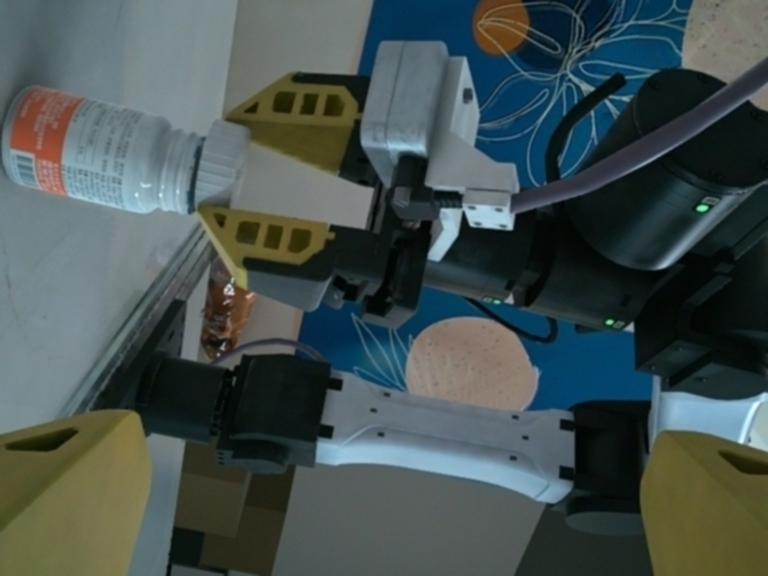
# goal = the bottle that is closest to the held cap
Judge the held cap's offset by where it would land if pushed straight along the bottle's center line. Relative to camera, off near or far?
Far
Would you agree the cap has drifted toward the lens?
No
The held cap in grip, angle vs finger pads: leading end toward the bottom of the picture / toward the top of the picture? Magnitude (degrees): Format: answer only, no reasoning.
down, 1°
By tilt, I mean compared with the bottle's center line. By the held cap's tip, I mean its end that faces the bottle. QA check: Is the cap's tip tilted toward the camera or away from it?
The tip is tilted 2° toward the camera.
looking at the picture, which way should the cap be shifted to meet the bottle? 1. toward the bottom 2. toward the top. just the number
1
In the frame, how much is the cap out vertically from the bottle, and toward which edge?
5 mm, toward the top edge
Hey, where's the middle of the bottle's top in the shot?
[200, 176]
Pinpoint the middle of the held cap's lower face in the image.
[206, 165]
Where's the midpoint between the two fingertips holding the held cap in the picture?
[205, 165]
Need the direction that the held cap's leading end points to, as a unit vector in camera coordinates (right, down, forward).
[-0.97, -0.23, -0.13]
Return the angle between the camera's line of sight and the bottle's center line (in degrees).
79°
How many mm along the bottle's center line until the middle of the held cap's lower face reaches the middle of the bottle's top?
1 mm
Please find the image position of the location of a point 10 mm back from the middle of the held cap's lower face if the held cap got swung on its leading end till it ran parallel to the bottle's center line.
[228, 170]
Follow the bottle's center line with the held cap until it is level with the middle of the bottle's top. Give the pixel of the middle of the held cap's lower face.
[204, 164]
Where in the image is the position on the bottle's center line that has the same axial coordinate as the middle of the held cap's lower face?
[202, 176]
